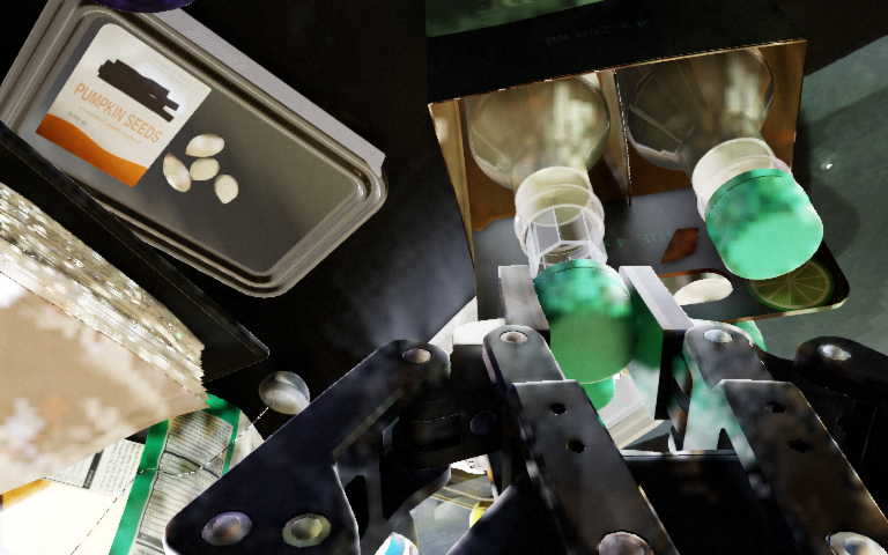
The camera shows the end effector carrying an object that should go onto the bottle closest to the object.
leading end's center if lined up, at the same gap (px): [578, 312]
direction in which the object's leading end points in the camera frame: [0.00, -0.61, 0.79]
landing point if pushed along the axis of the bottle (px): [564, 254]
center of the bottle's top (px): [569, 267]
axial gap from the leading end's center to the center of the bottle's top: 16.4 mm
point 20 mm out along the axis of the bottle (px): [581, 323]
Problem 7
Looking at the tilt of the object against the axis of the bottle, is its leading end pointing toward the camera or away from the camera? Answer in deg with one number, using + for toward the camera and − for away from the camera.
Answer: -7.6
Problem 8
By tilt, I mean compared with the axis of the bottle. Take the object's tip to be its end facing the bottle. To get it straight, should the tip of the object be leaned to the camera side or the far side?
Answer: Lean it 7.6° to the camera side.
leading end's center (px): [574, 299]
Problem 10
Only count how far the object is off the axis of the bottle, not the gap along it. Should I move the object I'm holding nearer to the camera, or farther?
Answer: I should move it farther.
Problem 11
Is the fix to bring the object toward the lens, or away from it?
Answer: Away from the lens, 5.3 mm.
